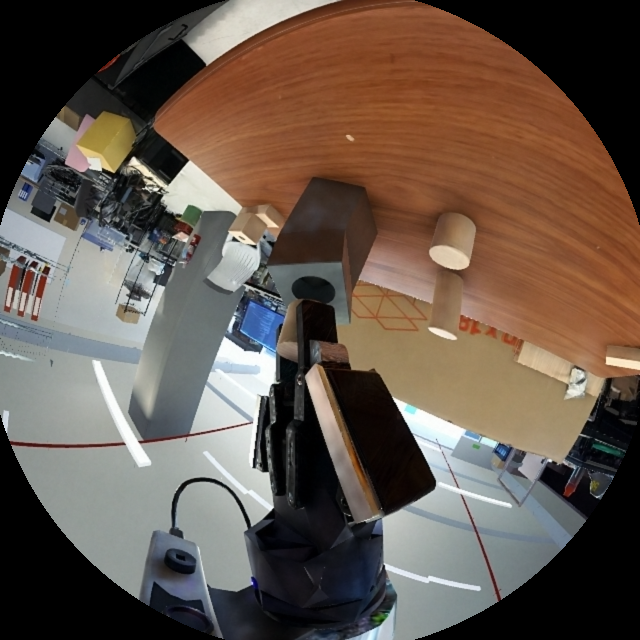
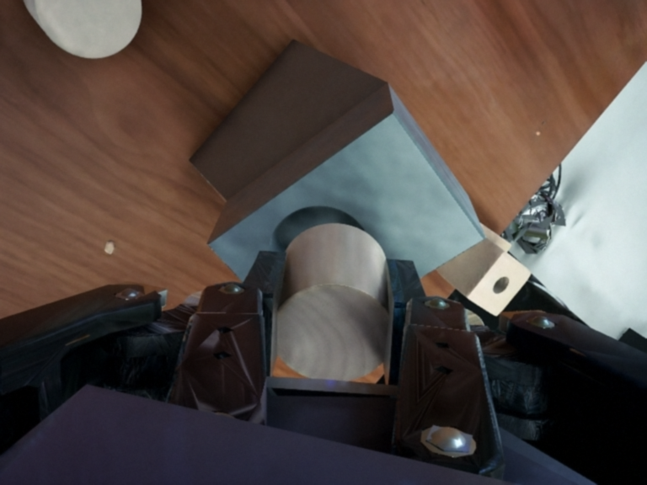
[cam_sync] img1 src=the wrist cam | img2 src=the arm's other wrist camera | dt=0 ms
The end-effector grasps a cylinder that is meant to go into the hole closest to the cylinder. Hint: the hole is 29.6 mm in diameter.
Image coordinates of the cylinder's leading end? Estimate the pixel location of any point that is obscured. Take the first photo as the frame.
(309, 312)

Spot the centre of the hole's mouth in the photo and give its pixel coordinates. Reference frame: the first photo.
(313, 291)

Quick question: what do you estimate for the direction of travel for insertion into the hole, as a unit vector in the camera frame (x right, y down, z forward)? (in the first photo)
[0.13, -0.83, 0.54]

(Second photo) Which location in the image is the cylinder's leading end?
(334, 269)

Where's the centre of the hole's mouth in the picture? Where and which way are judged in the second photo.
(319, 251)

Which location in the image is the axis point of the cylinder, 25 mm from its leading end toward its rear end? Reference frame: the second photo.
(331, 324)

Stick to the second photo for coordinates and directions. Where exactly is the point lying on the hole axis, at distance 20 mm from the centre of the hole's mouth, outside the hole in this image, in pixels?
(315, 286)

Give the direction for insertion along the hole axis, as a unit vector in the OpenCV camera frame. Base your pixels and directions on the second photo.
[0.04, -0.44, 0.89]

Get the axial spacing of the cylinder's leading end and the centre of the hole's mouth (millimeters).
14 mm

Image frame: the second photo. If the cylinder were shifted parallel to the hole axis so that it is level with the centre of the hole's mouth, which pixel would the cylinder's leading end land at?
(335, 246)

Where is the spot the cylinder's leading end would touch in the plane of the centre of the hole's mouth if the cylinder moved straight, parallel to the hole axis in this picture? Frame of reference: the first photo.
(312, 296)

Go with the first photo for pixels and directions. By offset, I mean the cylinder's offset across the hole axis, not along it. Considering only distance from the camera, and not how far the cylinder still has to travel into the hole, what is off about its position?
It is too far from the camera

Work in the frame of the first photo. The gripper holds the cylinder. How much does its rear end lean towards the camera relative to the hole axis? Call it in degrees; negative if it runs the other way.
+1

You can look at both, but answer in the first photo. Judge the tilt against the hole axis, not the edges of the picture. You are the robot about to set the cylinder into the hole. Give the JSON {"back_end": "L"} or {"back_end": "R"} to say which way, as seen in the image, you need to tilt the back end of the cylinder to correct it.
{"back_end": "R"}

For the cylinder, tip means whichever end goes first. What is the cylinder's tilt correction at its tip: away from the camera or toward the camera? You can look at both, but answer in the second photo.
The tip needs 3° away from the camera.

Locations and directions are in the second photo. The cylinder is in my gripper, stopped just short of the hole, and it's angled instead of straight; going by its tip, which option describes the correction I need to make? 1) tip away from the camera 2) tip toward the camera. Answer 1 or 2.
1
